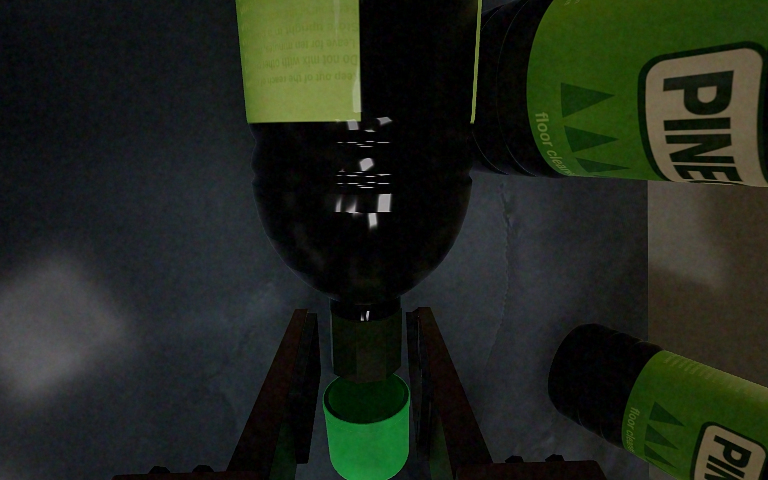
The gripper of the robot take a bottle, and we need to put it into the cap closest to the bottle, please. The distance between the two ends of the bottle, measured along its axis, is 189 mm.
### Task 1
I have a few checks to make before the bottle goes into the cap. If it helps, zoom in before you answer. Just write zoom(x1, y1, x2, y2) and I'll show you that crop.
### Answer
zoom(120, 30, 550, 460)
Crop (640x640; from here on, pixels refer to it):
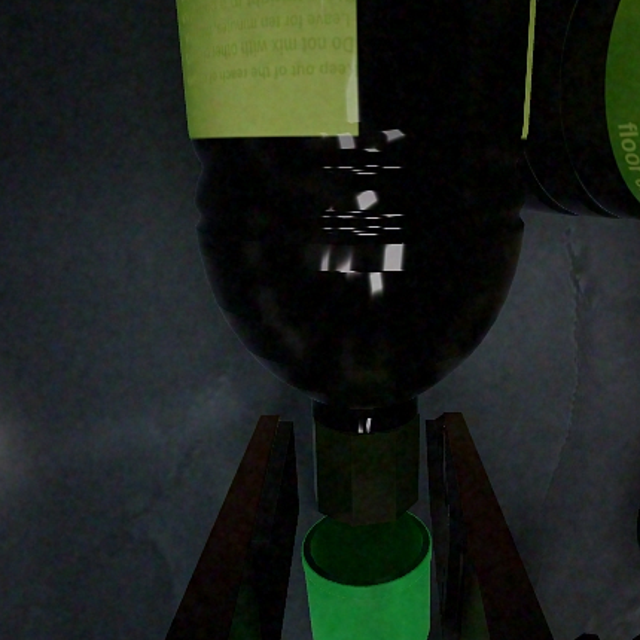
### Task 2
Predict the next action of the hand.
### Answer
Shift the bottle 3.4 mm toward the camera. Then push it straight in.
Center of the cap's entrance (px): [366, 541]
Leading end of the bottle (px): [365, 494]
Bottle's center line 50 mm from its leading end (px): [362, 287]
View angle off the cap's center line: 54°
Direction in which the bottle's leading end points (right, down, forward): [0.00, 0.97, 0.26]
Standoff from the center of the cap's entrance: 10.2 mm
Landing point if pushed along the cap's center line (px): [367, 532]
